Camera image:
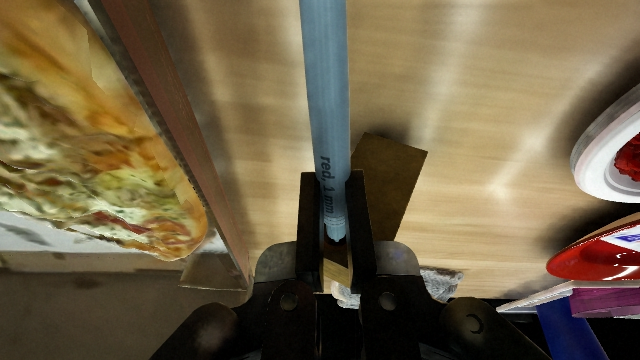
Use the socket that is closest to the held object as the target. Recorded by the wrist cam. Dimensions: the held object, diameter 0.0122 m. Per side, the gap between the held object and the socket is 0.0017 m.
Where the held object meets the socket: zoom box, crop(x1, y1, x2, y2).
crop(300, 190, 410, 300)
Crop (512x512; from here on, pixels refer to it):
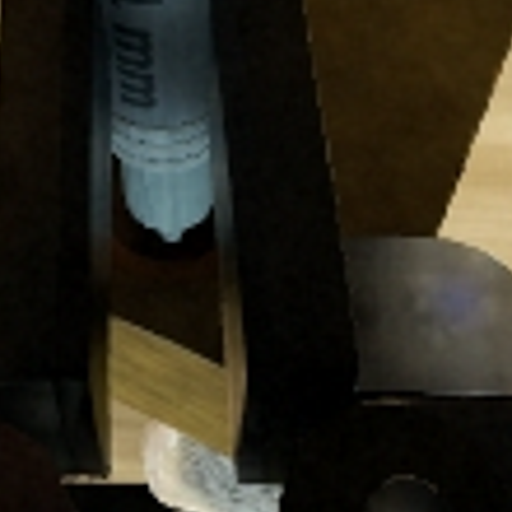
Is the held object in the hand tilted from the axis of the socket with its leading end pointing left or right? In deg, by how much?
0°
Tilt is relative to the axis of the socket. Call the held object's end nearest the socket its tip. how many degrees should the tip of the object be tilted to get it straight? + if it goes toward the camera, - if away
-5°
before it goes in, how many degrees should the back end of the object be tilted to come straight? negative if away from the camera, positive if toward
+5°
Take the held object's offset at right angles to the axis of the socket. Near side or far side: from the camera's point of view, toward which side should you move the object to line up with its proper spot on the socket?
Far side
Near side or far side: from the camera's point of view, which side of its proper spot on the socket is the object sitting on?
Near side
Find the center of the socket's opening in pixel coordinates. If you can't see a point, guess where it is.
(170, 191)
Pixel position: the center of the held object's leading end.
(172, 234)
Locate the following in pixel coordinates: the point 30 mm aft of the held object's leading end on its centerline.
(162, 72)
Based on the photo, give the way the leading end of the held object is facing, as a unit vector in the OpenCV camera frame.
[0.08, 0.63, 0.77]
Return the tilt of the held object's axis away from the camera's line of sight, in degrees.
27°
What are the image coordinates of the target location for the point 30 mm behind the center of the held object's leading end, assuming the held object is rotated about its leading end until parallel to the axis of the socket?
(164, 100)
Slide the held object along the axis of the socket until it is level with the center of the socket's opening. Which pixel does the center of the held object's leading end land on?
(173, 244)
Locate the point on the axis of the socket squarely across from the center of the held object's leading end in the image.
(169, 181)
